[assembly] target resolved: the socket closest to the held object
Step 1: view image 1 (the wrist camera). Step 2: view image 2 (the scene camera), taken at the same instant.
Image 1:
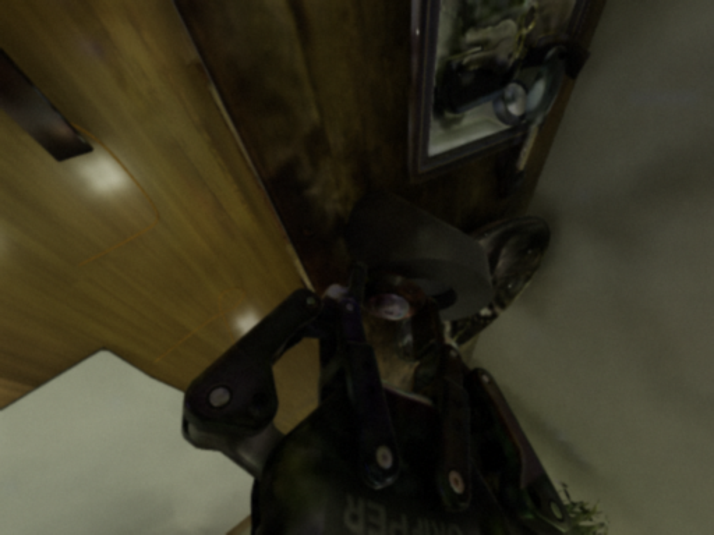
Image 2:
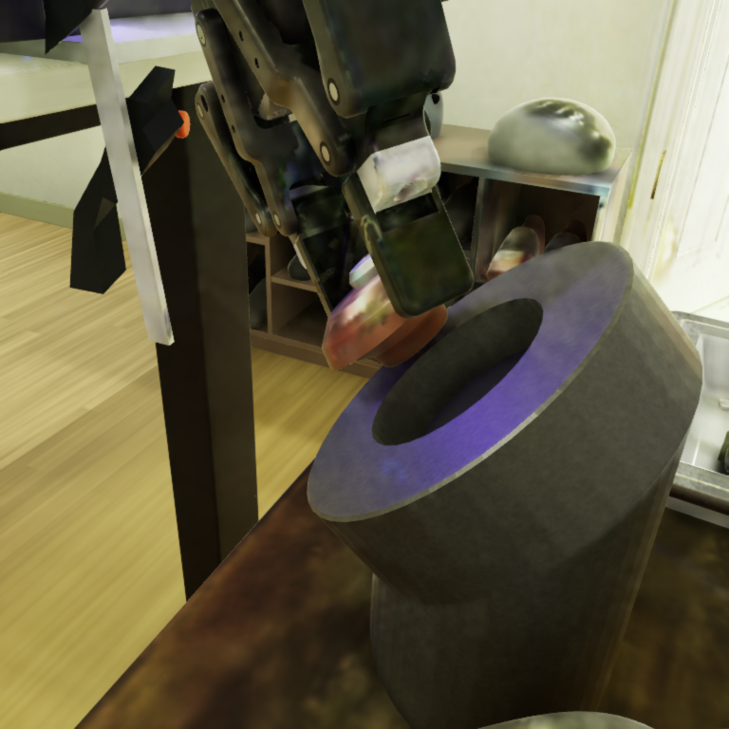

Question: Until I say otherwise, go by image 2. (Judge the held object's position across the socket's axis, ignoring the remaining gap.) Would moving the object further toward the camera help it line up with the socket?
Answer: Yes
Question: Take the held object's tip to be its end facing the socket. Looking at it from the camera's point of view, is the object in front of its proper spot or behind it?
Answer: behind
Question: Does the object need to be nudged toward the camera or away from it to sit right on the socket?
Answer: Toward it
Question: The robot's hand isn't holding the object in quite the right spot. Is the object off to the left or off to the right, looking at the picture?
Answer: It's off to the left.
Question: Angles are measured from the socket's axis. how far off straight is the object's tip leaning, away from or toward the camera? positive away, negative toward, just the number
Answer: -3.2°
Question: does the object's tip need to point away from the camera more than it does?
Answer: yes
